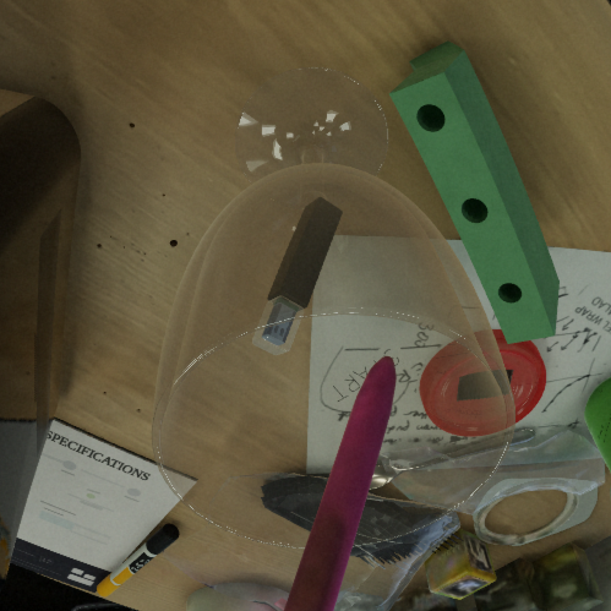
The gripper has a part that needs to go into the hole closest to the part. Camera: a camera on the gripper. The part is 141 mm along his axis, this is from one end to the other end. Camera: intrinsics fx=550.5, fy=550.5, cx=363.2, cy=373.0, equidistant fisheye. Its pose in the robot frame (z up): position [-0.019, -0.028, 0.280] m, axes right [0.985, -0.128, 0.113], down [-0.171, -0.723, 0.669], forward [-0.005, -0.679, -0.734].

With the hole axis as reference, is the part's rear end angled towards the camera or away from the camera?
Away

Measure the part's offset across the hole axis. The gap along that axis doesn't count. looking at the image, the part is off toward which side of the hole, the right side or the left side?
the left side

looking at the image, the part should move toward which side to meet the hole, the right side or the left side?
the right side

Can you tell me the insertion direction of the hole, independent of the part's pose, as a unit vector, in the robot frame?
[0.42, 0.00, -0.91]

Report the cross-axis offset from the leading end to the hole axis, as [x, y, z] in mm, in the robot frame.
[6.9, -5.1, 3.2]

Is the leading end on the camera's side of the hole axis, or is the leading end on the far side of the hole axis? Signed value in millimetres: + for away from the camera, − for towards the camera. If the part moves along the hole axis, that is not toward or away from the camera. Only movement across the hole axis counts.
-2.1

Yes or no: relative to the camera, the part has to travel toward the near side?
No

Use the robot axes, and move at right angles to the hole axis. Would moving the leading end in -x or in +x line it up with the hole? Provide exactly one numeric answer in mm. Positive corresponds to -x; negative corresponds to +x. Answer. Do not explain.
-6.9

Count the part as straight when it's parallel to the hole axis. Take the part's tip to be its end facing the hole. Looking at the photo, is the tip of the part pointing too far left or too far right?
It's pointing too far left.
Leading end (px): (388, 357)
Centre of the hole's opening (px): (474, 210)
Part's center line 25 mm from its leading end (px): (366, 428)
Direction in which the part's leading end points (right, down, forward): [0.25, -0.73, 0.64]
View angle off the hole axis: 28 deg
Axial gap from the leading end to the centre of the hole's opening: 101.0 mm
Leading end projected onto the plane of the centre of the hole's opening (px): (456, 199)
